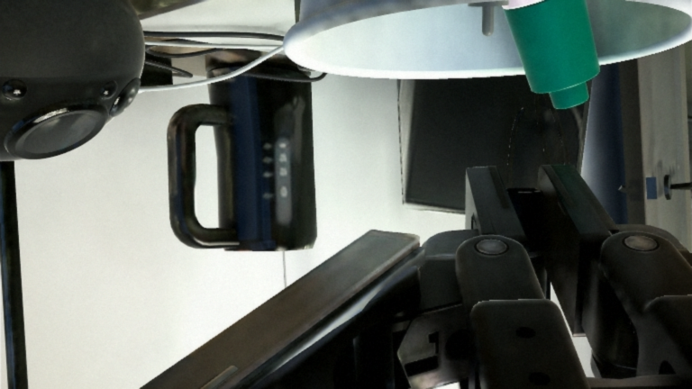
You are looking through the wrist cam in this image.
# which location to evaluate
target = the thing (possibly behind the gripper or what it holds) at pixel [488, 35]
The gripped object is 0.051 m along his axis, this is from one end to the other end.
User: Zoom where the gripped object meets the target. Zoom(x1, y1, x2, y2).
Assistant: zoom(330, 0, 630, 300)
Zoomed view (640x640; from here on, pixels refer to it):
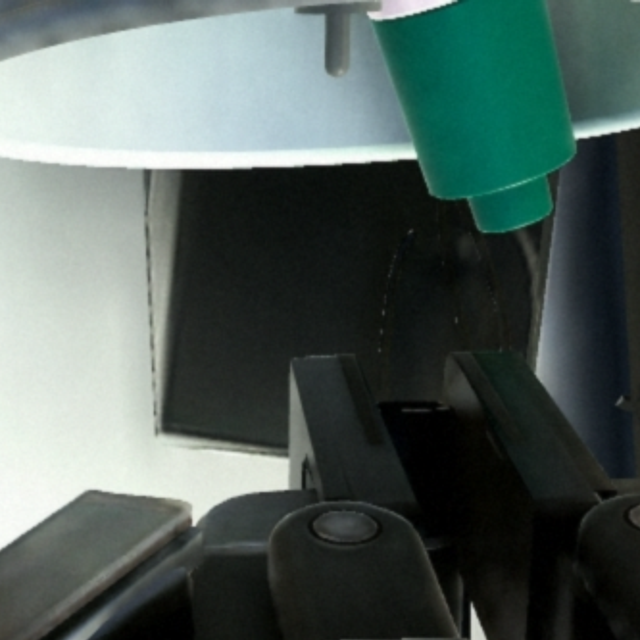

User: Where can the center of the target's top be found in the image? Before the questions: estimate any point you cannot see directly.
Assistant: (337,76)

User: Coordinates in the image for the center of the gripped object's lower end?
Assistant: (400,405)

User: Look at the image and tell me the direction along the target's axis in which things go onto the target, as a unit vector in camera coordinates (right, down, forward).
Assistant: [-0.05, -1.00, -0.01]

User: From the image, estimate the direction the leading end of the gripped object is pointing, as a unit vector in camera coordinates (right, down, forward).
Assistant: [-0.04, -0.99, -0.09]

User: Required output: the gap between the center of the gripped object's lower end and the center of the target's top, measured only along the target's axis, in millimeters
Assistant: 34.9

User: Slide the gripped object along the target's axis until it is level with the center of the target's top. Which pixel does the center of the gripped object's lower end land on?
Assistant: (384,72)

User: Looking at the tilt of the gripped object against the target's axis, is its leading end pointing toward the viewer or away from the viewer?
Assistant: toward

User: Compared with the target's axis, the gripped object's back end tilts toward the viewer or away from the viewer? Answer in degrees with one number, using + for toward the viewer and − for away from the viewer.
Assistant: -4.3

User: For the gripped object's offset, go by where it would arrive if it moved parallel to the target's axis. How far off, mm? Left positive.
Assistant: -4.8 mm

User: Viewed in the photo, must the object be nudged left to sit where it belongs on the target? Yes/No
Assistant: Yes

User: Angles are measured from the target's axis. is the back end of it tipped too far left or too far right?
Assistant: left
